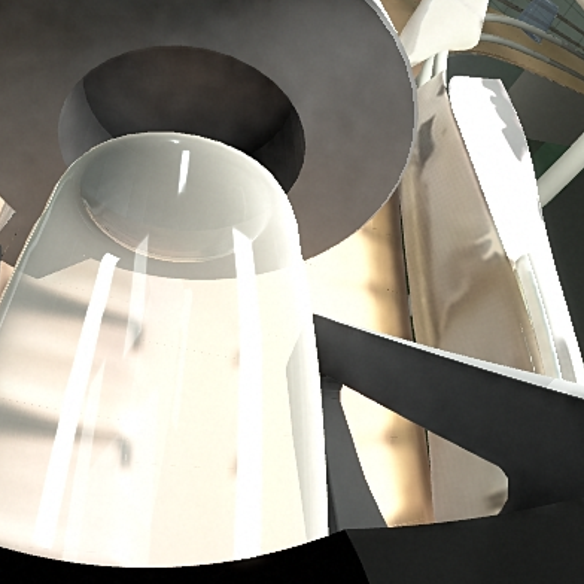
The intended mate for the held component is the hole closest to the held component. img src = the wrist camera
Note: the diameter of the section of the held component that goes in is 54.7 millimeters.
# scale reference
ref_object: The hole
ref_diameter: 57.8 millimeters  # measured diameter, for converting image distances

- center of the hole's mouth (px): (179, 153)
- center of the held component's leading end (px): (175, 206)
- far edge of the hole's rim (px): (170, 229)
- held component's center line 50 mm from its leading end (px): (138, 449)
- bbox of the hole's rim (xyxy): [57, 45, 304, 230]
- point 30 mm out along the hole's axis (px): (165, 260)
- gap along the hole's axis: 16.0 mm
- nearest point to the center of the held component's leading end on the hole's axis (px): (172, 206)
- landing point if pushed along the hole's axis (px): (181, 154)
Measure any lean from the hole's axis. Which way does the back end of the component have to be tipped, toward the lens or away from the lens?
Toward the lens
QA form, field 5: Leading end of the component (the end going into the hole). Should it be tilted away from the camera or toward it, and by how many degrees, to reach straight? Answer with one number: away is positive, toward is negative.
3°
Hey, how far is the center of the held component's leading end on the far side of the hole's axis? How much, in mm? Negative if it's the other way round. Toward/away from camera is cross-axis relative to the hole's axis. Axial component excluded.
0.1
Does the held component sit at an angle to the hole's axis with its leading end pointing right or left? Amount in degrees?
right, 1°
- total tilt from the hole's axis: 3°
